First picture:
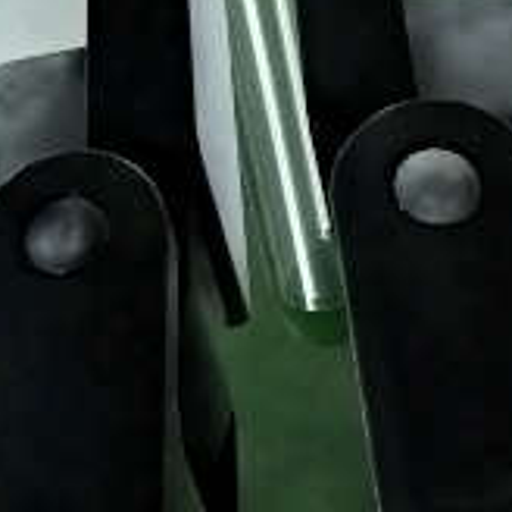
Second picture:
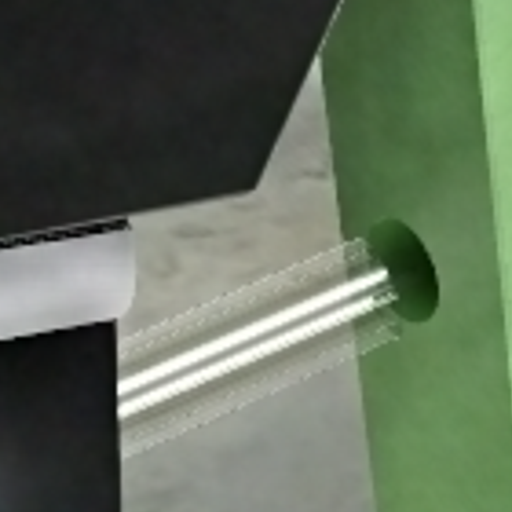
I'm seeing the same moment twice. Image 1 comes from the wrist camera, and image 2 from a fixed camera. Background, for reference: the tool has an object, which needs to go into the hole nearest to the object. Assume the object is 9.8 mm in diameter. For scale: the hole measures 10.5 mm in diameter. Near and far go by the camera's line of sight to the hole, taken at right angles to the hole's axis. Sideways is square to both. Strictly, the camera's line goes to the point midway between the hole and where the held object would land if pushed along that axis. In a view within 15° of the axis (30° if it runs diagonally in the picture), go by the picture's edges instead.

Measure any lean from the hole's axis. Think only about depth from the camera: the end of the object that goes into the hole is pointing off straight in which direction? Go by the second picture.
Toward the camera
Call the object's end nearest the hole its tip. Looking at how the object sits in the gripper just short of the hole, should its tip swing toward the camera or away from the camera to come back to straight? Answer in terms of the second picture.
Its tip should swing 17° away from the camera.
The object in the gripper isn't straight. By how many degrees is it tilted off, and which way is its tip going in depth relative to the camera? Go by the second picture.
17°, tip toward the camera
